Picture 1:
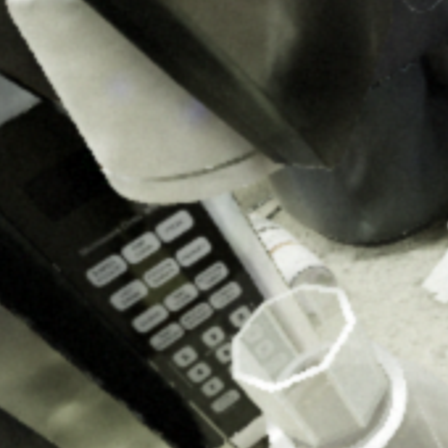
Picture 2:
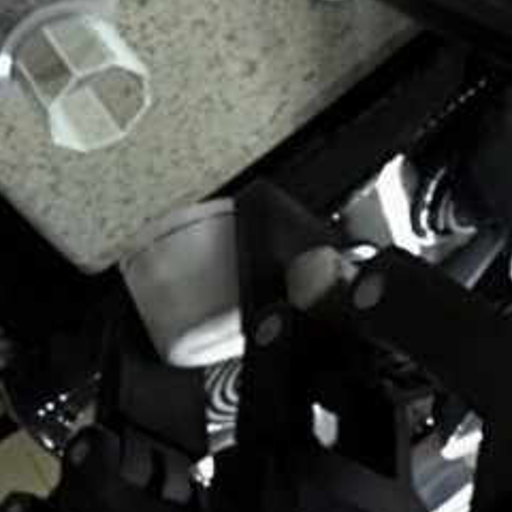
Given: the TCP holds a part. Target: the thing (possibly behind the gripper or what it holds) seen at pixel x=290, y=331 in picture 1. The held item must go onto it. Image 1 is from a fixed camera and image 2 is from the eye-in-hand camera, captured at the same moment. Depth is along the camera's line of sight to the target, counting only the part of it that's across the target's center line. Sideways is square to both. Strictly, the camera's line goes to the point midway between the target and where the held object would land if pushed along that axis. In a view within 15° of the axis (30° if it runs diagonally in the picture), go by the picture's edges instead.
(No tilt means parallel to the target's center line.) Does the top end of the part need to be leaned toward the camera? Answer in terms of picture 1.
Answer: No
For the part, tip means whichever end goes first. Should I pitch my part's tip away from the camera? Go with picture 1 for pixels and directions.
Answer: No.
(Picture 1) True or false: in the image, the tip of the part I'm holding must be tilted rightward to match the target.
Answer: True
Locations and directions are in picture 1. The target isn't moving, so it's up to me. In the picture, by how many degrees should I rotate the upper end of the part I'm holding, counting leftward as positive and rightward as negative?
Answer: 7°
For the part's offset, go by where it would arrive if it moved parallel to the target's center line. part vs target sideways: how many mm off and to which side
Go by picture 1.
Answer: 6 mm, right
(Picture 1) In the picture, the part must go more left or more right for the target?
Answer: More left
